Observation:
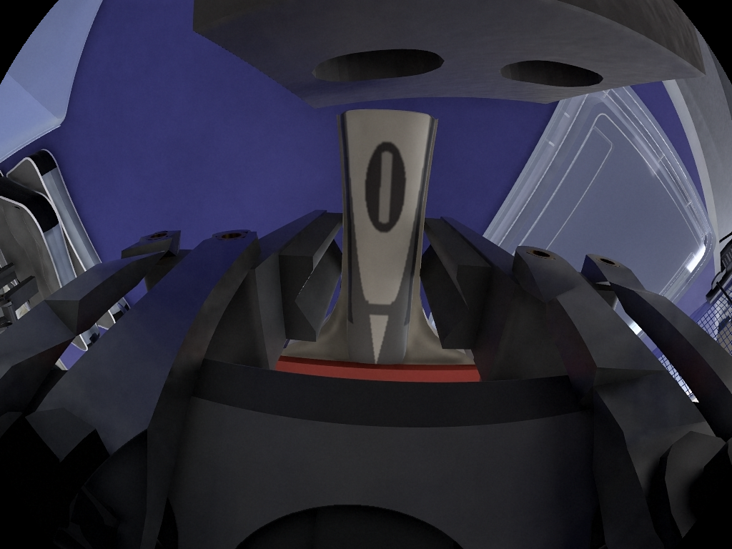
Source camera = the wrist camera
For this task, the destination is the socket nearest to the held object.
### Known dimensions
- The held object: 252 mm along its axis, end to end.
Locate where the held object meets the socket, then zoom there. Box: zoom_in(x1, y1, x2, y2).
zoom_in(160, 0, 590, 430)
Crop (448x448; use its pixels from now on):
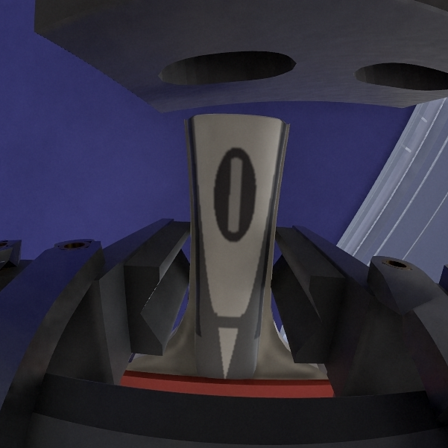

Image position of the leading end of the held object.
(237, 120)

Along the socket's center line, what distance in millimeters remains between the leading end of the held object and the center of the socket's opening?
13.8 mm

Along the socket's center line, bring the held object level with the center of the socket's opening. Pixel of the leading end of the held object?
(232, 83)

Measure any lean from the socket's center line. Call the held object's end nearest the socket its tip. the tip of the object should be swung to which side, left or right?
left

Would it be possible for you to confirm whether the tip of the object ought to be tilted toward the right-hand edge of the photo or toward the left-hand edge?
It ought to be tilted toward the left-hand edge.

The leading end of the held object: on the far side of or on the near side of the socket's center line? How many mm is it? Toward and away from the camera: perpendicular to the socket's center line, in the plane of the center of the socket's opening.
Far side, 15.8 mm

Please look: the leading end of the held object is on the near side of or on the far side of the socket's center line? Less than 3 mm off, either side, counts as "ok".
Far side

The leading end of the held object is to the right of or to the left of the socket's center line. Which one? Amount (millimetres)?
Right, 1.1 mm

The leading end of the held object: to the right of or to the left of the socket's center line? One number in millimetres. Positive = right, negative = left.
+1.1
